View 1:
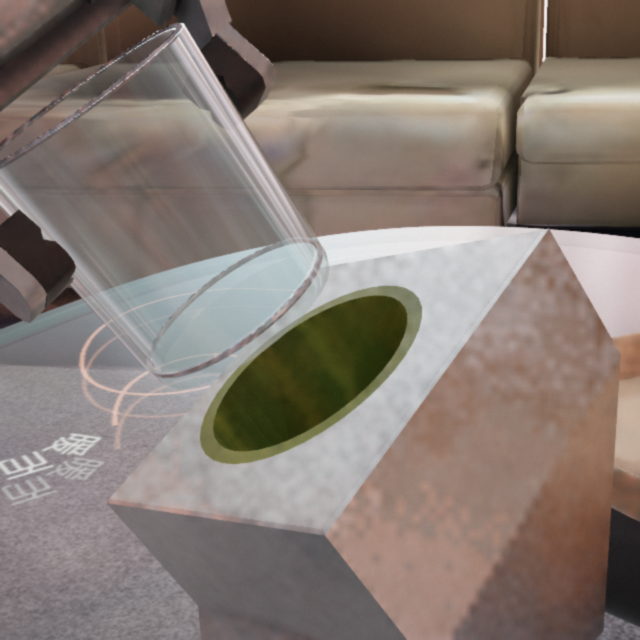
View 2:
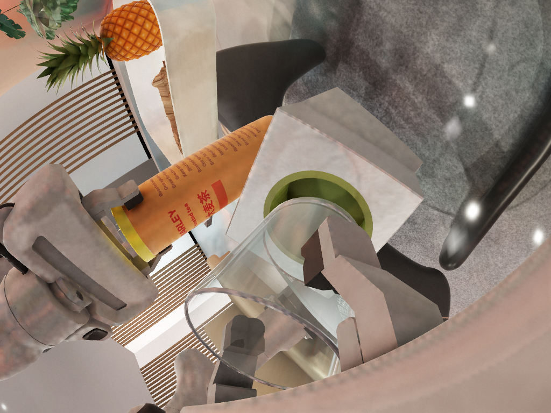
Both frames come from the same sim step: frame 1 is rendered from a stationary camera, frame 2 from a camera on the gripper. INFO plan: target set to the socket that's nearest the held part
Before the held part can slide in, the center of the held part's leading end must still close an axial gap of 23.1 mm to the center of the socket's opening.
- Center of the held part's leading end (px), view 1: (243, 318)
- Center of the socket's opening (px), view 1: (307, 369)
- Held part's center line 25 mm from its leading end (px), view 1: (188, 245)
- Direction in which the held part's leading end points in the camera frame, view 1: [0.54, 0.75, 0.38]
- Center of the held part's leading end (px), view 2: (313, 242)
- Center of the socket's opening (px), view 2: (315, 225)
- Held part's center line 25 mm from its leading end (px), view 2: (299, 272)
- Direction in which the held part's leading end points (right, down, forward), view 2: [0.38, -0.44, 0.82]
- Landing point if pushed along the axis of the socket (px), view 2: (322, 221)
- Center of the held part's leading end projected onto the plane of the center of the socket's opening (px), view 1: (291, 382)

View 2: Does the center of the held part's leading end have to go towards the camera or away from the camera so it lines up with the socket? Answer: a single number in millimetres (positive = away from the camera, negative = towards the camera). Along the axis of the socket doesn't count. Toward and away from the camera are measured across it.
5

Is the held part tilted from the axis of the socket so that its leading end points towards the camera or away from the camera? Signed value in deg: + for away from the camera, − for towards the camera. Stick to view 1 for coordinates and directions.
0
